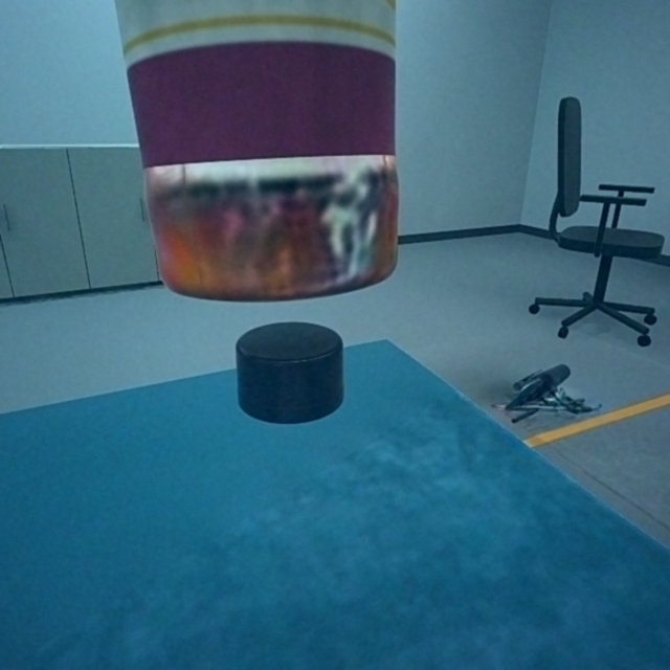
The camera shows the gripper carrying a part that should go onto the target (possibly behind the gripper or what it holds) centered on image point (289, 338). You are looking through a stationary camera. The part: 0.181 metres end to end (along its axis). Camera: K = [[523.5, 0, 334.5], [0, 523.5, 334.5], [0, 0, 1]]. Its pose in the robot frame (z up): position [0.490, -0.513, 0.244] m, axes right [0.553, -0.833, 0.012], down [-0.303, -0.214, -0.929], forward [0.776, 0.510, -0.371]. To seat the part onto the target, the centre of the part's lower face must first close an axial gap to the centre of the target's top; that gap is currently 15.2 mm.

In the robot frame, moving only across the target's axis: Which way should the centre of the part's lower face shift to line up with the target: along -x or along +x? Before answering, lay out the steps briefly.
Move right ≈ 1.5 mm, along [0.63, -0.78, 0.00]
Move farther from the camera ≈ -3.8 mm, along [0.78, 0.63, 0.00]
x: 1.5 × 0.63 + -3.8 × 0.78 = -2.0 mm
Answer: -x
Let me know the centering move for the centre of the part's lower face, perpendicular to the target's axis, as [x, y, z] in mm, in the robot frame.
[-2.0, -3.6, 0.0]
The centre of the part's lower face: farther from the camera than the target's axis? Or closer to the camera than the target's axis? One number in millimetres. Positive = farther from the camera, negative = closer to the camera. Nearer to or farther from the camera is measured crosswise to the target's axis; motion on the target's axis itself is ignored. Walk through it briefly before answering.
Leading end at [282, 282], target at [289, 338]
Gap along the axis ≈ 15.2 mm
Pushed straight on, it lands at [284, 333]
Its miss has a component of 5.0 px farther from the camera
Scale that way ≈ 1.31 px/mm
Offset = 5.0 / 1.31 = 3.8 mm
Answer: 3.8
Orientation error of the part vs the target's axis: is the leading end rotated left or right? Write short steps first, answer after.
Leading end at [282, 282]
50 mm back along its center line: [266, 84]
If it were straight, that would be at [277, 81]
The difference has a component of 11.1 px left
At about 4.11 px/mm, that's 11.1 / 4.11 = 2.7 mm
Its rear end leans asin(2.7 / 50) = 3° that way, so its leading end points right
Answer: Right
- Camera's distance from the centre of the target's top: 14.7 cm
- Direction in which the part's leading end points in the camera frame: [0.05, 0.96, 0.29]
